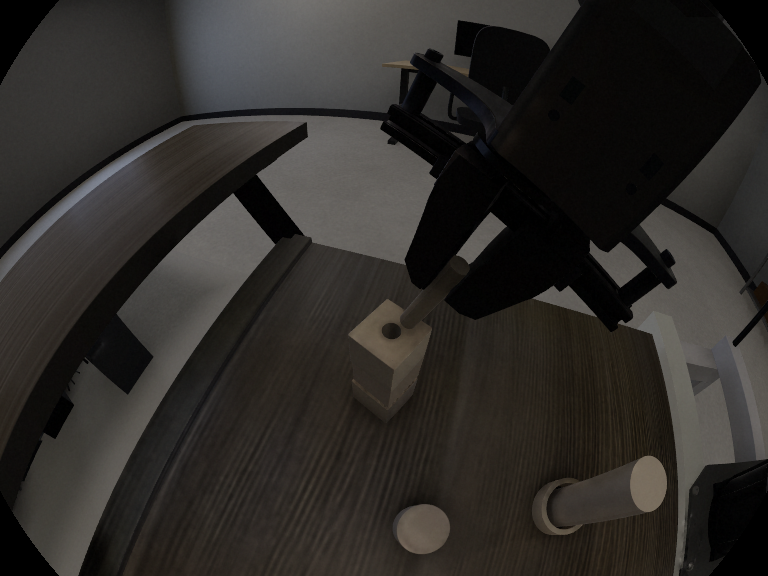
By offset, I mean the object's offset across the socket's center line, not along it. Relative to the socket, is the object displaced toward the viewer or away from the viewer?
Away from the viewer
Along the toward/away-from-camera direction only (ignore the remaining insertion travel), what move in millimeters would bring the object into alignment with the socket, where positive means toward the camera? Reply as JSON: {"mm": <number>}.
{"mm": 2.9}
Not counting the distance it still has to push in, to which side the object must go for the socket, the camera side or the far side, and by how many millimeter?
To the camera side, 2.9 mm.
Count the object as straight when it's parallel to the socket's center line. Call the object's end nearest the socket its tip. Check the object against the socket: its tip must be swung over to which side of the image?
Right
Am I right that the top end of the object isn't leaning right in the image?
No
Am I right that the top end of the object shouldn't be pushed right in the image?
Yes
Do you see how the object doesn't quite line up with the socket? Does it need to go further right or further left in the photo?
It needs to go further left.
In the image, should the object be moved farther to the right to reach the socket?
No
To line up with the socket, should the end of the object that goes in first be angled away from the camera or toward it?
toward
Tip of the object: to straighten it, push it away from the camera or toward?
Toward
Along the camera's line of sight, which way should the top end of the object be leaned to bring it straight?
Away from the camera
